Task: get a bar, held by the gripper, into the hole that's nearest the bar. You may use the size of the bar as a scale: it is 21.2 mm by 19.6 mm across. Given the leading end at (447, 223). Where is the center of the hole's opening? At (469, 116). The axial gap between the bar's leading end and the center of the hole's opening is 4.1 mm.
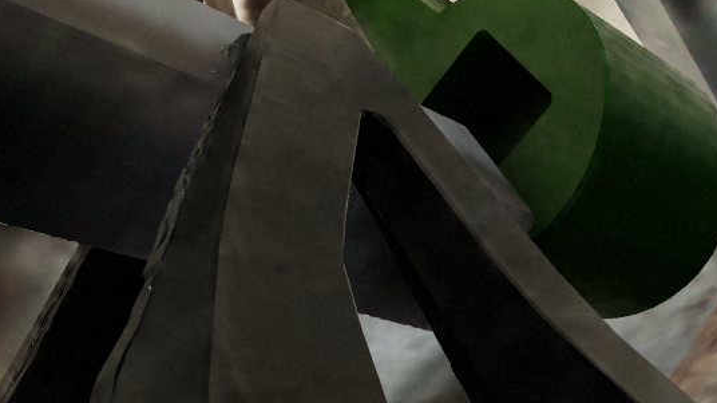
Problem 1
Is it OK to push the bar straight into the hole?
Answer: Not yet. Shift the bar 15 mm up in the image and 8 mm farther from the camera. Then push it straight in.
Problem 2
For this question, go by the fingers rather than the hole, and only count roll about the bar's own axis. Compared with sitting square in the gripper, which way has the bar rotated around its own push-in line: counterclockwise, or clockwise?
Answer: It has rotated counterclockwise, by 15 degrees.
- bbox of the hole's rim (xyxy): [399, 26, 555, 216]
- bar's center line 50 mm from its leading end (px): (114, 103)
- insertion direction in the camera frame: [0.79, 0.40, 0.47]
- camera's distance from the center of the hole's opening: 11.3 cm
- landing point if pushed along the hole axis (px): (467, 231)
